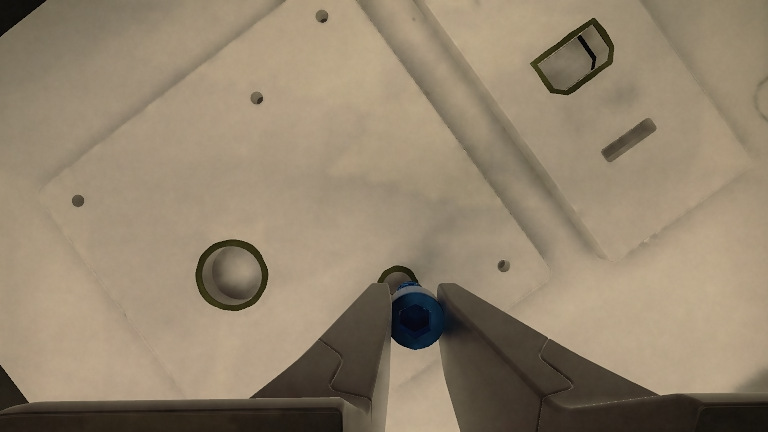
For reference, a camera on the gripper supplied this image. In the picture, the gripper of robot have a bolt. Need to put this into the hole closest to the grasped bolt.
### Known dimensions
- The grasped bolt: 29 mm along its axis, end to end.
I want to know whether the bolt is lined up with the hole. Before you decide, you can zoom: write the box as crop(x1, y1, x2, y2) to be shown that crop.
crop(360, 250, 460, 350)
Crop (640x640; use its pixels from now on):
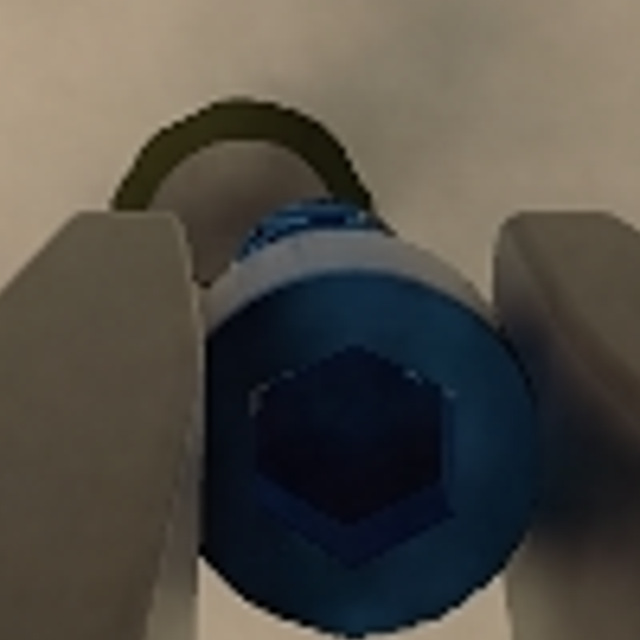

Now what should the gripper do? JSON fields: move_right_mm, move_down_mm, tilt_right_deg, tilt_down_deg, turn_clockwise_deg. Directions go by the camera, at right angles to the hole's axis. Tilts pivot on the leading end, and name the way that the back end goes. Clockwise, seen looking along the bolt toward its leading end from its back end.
{"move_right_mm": -3.5, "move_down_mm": -1.0, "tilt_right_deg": 0, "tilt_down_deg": 1, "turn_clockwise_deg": 0}
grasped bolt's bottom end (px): [323, 291]
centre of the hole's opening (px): [241, 236]
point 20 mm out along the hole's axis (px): [246, 335]
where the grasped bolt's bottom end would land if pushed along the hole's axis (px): [316, 257]
